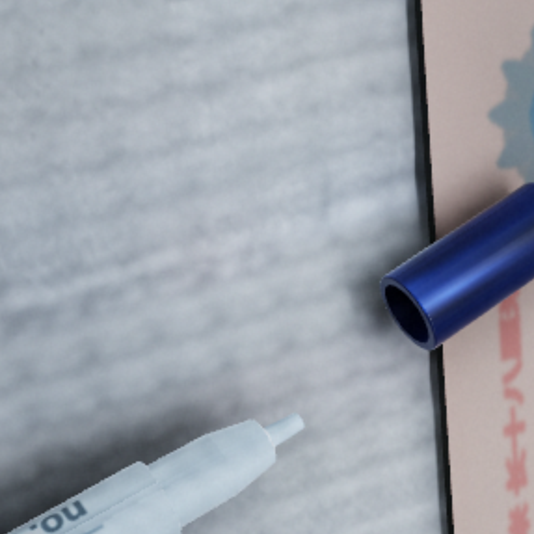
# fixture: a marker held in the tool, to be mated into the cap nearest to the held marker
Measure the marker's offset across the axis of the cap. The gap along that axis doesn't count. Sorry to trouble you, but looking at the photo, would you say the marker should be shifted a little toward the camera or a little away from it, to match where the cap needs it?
away
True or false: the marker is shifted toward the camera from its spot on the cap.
True
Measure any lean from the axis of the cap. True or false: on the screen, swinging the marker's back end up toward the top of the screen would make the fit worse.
True
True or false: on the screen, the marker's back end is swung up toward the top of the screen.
True
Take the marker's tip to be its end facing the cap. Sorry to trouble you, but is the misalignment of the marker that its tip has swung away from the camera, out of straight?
Yes
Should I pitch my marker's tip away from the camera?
No.
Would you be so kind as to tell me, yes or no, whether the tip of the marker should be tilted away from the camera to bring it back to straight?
No
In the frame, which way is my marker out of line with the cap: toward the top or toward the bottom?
bottom
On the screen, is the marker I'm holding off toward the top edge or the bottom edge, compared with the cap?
bottom
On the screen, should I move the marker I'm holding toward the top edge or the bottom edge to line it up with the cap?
top
